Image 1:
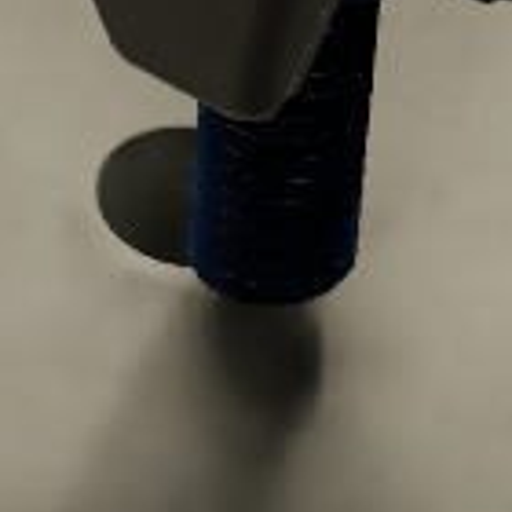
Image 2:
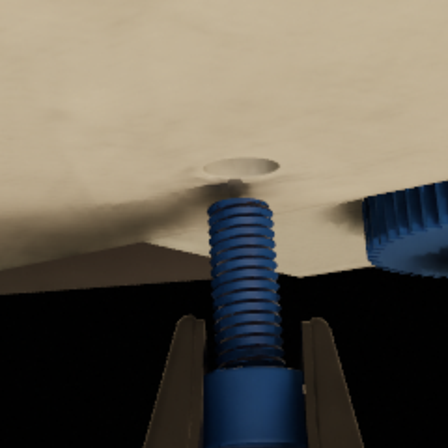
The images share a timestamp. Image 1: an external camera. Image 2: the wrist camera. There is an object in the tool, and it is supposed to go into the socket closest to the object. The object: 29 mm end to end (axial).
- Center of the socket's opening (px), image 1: (189, 195)
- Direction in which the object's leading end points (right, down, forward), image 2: [-0.02, -0.88, 0.48]
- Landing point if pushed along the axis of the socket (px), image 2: (238, 184)
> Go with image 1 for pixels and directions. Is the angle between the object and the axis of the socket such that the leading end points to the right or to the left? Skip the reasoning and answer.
Right
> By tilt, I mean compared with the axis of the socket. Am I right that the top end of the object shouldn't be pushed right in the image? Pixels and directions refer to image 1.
No
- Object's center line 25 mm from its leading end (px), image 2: (254, 419)
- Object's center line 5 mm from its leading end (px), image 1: (278, 175)
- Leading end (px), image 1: (271, 253)
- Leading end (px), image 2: (239, 209)
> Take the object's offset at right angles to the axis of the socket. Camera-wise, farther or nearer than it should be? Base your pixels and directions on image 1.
Nearer
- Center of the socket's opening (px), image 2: (240, 169)
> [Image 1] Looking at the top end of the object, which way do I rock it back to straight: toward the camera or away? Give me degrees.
Toward the camera, 6°
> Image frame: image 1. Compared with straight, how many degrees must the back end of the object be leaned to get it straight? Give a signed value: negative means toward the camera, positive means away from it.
-6°
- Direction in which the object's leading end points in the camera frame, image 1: [-0.08, 0.73, 0.68]
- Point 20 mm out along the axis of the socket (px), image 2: (250, 342)
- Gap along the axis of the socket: 3.2 mm
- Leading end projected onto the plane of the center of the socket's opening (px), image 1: (263, 296)
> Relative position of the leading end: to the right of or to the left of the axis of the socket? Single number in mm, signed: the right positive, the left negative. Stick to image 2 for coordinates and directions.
-0.4
